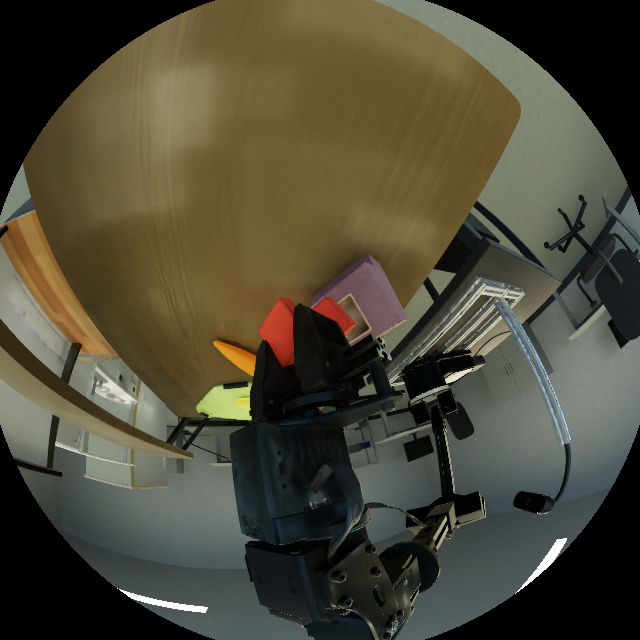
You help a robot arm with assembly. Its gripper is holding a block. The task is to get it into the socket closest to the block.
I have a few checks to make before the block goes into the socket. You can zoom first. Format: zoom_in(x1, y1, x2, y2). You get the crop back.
zoom_in(230, 210, 420, 400)
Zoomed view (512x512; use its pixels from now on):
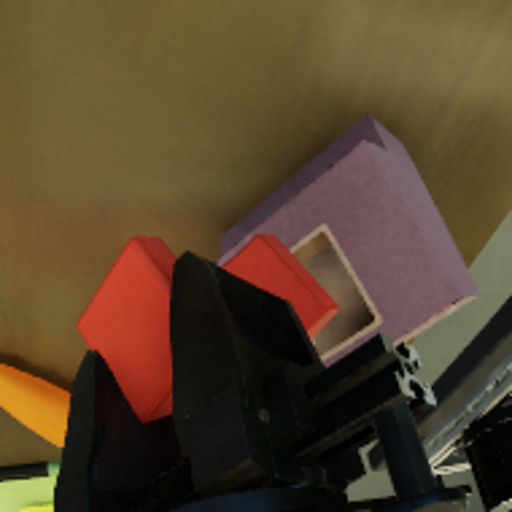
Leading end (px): [276, 304]
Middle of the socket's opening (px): [310, 302]
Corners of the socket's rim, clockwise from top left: [250, 285], [323, 229], [376, 320], [296, 371]
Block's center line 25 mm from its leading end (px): [225, 315]
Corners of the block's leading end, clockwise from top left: [274, 231], [342, 307], [278, 375], [218, 301]
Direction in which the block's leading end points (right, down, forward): [0.57, -0.10, 0.81]
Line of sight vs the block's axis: 33 degrees
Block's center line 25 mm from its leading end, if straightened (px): [225, 309]
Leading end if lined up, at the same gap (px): [266, 307]
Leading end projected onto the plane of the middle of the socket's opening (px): [319, 299]
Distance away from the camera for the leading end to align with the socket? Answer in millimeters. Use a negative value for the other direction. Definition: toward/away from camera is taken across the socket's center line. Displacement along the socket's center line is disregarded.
3.7
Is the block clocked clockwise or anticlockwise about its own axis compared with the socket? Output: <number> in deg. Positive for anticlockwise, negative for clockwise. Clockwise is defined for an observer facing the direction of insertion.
12
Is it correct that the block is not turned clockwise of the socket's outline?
Yes
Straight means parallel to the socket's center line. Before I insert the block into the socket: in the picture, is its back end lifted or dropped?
Dropped
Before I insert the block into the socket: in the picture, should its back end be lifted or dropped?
Lifted
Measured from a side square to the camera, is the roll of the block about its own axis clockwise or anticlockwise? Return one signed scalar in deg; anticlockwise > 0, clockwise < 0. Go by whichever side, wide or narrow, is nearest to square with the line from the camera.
33
